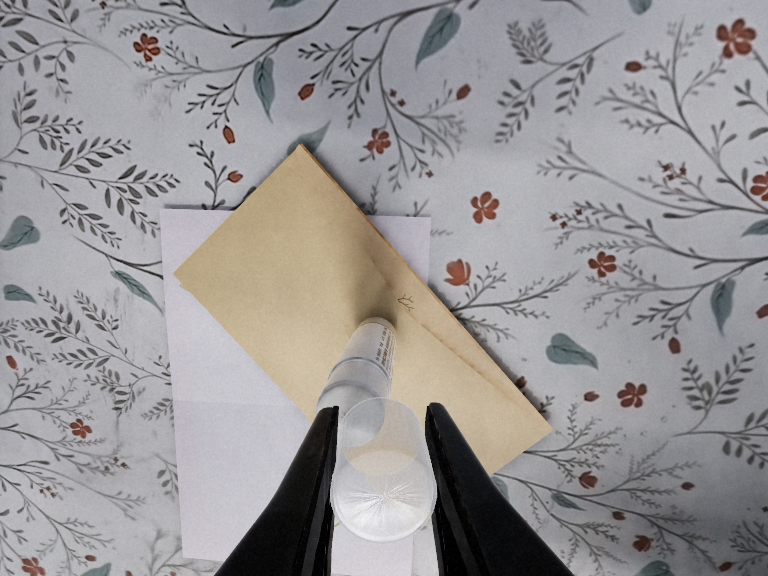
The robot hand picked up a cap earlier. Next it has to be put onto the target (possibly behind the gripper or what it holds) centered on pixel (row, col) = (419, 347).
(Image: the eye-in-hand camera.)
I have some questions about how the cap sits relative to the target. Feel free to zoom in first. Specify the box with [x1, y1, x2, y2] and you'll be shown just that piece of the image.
[290, 340, 470, 520]
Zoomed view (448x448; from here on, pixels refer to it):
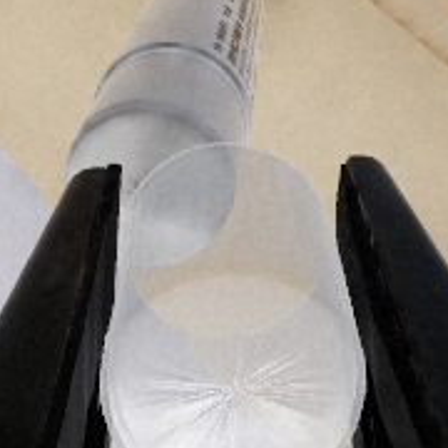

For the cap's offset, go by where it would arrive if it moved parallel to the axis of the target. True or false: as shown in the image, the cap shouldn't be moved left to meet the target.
False

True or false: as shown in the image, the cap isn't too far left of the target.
True

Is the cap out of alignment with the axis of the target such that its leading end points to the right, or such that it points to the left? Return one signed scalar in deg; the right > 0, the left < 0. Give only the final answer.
-6

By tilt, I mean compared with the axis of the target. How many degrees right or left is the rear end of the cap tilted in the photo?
6° right.

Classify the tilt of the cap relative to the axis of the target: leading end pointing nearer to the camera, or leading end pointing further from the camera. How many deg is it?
2 deg further

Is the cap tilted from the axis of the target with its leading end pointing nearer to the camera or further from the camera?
further
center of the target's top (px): [144, 197]
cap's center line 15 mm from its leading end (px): [230, 322]
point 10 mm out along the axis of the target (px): [129, 240]
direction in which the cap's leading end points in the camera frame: [-0.04, -0.13, 0.99]
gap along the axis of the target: 7 mm
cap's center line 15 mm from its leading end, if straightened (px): [214, 323]
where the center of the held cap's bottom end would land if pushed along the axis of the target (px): [230, 212]
